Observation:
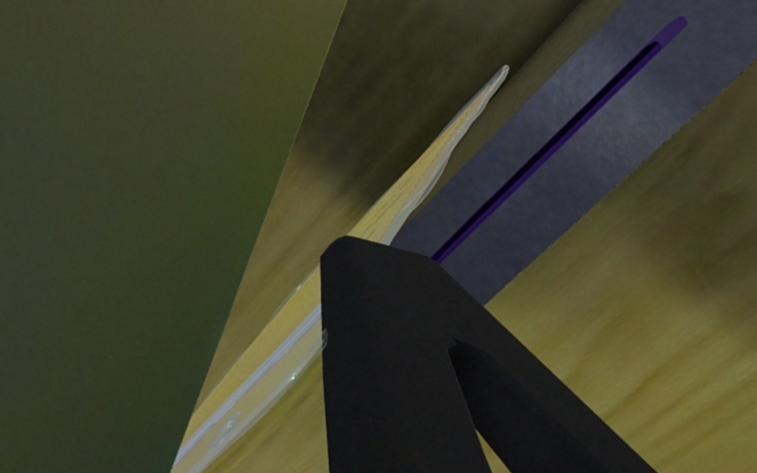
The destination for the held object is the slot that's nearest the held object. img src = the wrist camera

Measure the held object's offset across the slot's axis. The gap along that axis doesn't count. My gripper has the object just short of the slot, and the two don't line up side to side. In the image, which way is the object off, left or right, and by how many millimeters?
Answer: Left, 27 mm

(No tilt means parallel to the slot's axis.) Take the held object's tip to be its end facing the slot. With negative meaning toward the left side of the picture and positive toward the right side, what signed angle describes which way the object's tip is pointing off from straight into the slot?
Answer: -4°

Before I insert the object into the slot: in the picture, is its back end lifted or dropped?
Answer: Dropped

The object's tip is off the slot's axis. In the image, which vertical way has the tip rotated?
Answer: Up

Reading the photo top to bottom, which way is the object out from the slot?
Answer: Toward the bottom
